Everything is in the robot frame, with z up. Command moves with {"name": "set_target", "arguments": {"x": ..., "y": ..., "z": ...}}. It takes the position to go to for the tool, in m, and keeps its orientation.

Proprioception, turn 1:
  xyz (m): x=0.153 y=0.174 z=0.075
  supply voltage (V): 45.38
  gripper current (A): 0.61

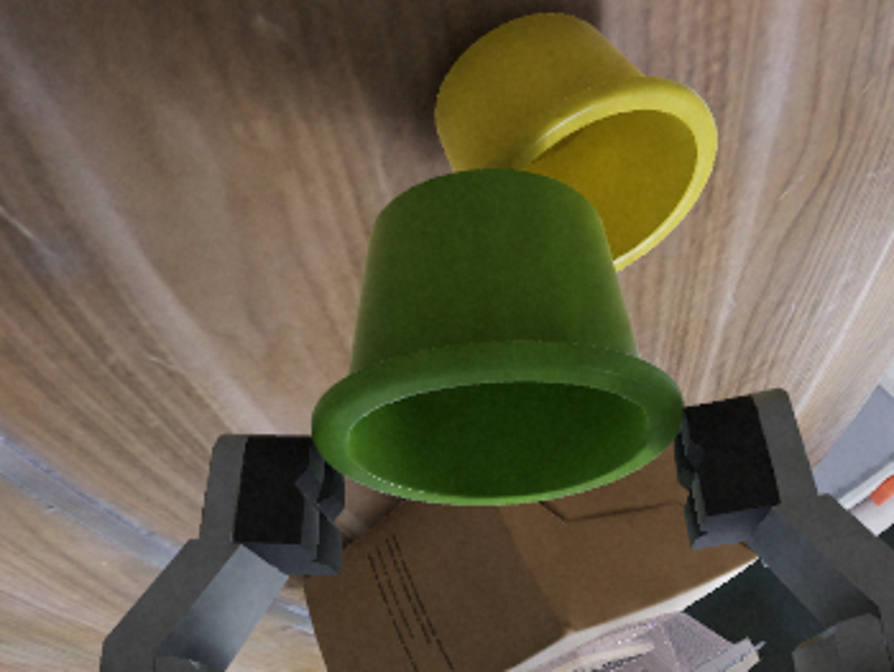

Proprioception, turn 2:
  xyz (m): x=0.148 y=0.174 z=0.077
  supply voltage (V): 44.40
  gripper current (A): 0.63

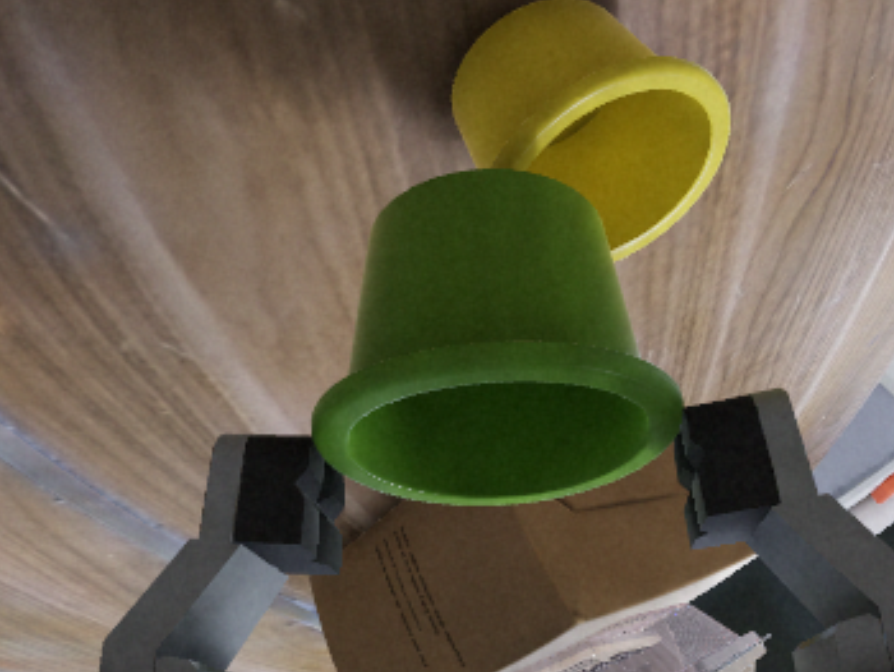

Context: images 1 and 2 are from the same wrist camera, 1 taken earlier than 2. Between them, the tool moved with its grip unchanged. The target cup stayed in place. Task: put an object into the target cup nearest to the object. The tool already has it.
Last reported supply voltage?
44.40 V
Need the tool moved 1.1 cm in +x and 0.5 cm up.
{"name": "set_target", "arguments": {"x": 0.159, "y": 0.174, "z": 0.082}}
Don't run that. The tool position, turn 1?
x=0.153 y=0.174 z=0.075
